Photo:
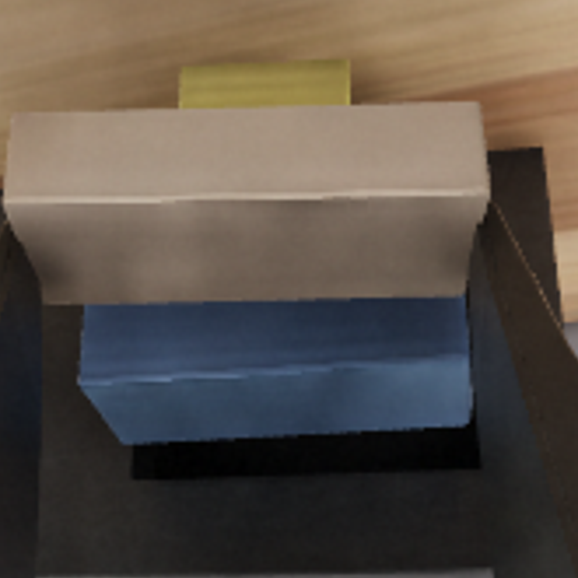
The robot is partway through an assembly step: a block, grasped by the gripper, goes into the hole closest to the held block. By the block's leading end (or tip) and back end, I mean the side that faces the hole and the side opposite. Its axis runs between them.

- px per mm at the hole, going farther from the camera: 5.7

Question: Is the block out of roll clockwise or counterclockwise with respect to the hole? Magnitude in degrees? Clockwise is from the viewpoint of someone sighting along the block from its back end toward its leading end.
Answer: 1 degree counterclockwise
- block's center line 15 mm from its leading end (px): (246, 206)
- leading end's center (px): (250, 259)
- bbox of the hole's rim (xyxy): [129, 380, 497, 480]

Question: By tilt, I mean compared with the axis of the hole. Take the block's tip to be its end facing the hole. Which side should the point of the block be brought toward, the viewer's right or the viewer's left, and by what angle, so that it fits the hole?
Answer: The viewer's right, 7°

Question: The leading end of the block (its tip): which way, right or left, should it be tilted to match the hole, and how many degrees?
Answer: Right, 7°
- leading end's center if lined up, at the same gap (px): (270, 333)
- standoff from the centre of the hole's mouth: 41.5 mm
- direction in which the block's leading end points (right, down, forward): [0.07, 0.49, 0.87]
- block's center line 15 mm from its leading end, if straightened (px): (232, 209)
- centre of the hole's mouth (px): (308, 430)

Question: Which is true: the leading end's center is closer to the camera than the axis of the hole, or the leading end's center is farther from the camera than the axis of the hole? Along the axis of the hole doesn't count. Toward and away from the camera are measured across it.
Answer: farther

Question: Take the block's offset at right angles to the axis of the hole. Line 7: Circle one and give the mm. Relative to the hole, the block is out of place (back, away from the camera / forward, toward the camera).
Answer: Back, away from the camera, 12.0 mm
